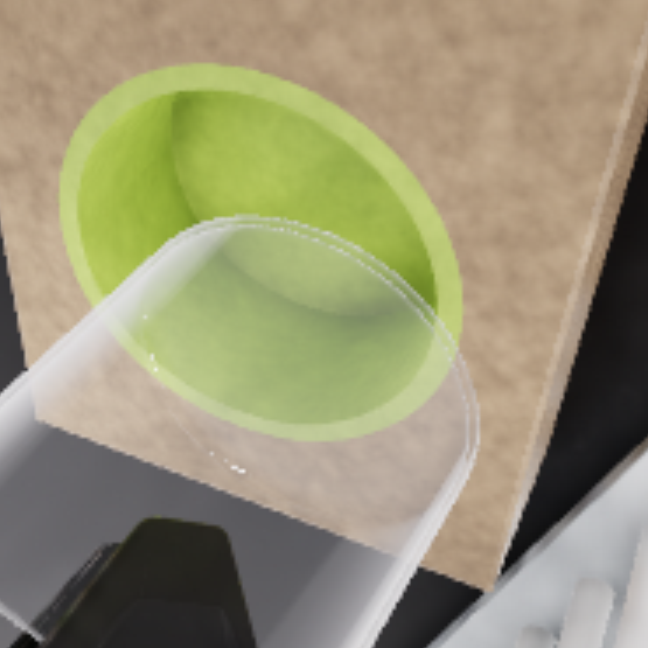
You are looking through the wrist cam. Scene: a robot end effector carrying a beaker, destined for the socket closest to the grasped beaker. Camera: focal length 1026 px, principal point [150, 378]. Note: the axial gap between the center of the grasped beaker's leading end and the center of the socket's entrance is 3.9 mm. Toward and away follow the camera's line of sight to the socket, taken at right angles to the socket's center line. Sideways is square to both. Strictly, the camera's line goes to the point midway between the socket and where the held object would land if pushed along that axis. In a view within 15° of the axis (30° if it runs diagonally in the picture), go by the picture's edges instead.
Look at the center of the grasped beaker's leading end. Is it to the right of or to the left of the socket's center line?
Right
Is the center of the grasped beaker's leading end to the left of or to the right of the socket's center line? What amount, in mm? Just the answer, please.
19.7 mm right
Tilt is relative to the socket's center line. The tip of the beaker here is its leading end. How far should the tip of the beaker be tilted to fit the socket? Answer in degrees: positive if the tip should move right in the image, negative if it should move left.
-4°
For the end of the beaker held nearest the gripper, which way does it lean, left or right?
left
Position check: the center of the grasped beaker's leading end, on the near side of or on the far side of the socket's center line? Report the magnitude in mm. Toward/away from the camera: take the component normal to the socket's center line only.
9.4 mm to the far side
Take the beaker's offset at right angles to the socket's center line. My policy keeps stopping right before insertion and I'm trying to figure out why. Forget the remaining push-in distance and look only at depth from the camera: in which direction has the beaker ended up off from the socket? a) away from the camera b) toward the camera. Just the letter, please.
a
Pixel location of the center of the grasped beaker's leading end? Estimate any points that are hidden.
[300, 375]
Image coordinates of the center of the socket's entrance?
[243, 274]
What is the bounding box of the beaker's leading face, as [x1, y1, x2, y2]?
[147, 213, 480, 515]
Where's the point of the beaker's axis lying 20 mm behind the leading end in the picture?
[248, 440]
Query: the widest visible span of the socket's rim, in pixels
395
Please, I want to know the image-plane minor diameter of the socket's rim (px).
289
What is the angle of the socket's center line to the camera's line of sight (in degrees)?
44
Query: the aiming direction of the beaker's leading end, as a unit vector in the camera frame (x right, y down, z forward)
[0.55, -0.58, 0.60]
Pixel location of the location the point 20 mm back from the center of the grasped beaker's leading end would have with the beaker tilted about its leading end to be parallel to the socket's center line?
[254, 444]
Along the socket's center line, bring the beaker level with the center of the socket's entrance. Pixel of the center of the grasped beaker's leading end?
[308, 363]
